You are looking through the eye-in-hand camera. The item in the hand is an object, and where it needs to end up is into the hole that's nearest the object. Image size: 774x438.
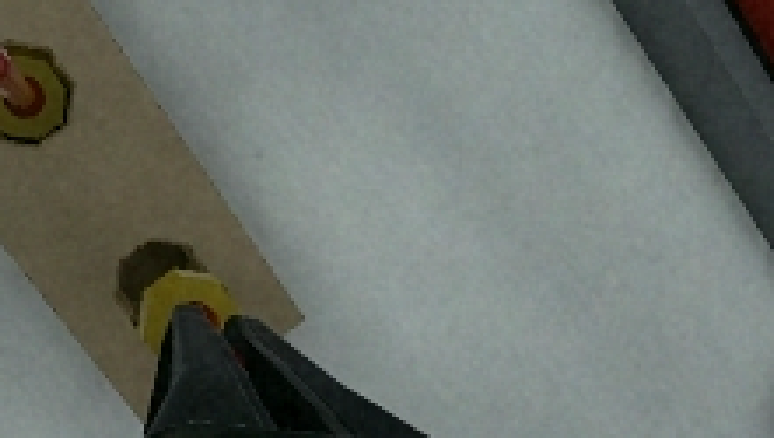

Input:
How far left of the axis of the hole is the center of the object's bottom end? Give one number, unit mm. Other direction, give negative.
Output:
-1.4
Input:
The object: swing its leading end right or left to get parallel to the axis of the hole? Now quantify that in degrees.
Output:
Hard to tell from this view: somewhere between 62° left and 12° right. A closer look or another angle would help.
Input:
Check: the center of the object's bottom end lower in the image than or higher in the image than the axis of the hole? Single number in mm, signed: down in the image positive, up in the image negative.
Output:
1.4
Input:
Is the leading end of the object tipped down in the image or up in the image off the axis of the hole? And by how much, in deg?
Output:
Hard to tell from this view: somewhere between 51° up and 24° down. A closer look or another angle would help.
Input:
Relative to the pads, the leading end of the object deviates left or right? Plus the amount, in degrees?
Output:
Hard to tell from this view: probably between 22° left and 49° right. I'd look again from closer, or from another side.
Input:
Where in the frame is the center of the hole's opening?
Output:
(162, 286)
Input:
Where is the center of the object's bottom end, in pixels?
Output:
(174, 302)
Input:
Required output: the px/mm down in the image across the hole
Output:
3.5
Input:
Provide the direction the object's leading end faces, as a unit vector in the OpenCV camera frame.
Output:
[-0.20, -0.20, 0.96]
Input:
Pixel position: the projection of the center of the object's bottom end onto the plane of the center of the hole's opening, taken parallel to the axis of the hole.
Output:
(167, 290)
